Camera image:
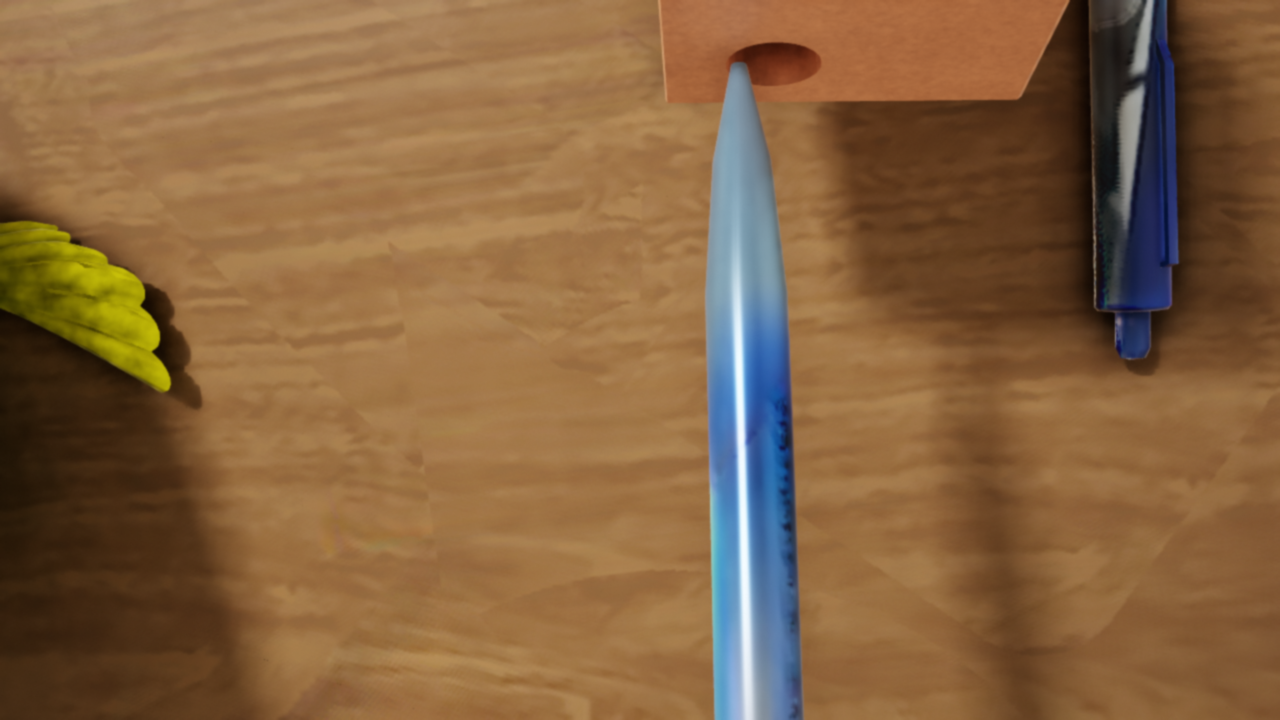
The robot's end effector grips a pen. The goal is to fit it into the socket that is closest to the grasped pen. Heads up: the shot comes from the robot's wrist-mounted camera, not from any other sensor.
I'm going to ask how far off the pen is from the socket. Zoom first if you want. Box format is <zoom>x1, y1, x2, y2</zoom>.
<zoom>560, 0, 920, 360</zoom>
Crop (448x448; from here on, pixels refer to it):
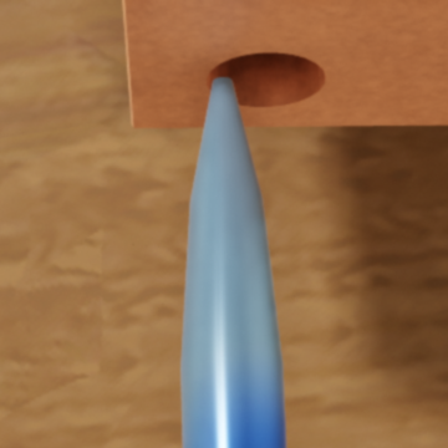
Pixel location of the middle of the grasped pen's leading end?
[222, 81]
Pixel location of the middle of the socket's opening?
[265, 80]
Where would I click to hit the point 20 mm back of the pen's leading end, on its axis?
[227, 269]
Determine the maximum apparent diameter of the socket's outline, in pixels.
120 px
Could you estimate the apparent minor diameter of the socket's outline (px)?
54 px
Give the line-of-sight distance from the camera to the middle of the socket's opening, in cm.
17.9 cm
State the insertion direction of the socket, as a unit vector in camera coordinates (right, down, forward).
[0.01, -0.97, 0.25]
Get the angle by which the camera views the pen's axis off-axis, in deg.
63 degrees
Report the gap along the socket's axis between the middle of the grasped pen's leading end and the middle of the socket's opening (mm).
2 mm
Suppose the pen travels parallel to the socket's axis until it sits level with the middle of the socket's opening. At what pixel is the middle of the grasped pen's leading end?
[222, 59]
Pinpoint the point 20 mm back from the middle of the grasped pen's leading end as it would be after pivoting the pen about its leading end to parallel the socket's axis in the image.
[223, 270]
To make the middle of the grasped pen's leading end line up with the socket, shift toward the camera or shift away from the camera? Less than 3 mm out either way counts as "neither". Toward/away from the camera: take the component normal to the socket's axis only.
Away
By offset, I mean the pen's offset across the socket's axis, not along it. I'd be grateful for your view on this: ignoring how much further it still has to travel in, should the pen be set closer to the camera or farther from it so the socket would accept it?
farther
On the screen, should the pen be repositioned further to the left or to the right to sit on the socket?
It should be repositioned further to the right.
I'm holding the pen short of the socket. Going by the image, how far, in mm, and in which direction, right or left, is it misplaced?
4 mm, left
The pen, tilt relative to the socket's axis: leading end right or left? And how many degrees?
Left, 1 degree
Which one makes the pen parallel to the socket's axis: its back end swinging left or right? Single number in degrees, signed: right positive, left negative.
-1
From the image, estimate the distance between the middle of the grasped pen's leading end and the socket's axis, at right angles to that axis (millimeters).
7 mm
